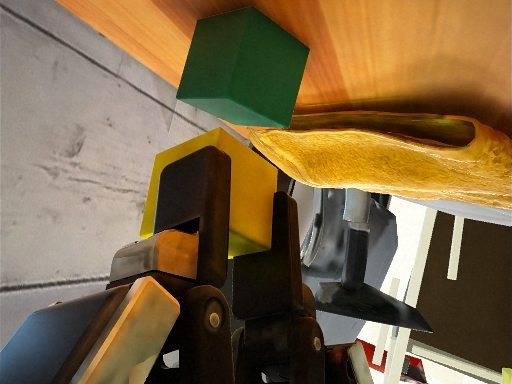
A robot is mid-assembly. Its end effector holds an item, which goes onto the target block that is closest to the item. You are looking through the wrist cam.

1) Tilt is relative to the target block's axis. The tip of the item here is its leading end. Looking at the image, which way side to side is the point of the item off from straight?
Left

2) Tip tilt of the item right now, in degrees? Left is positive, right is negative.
+6.9°

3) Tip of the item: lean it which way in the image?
Right

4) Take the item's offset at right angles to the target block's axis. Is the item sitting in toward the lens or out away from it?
in

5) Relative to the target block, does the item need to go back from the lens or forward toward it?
Back from the lens, 4.5 mm.

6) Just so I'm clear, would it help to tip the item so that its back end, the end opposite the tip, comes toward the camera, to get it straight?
No

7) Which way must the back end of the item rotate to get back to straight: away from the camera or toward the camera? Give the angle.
Away from the camera, 25.7°

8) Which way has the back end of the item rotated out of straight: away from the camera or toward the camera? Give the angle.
Toward the camera, 25.7°

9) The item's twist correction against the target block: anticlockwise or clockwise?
The twist correction is anticlockwise.

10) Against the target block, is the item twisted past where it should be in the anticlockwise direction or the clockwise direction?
clockwise
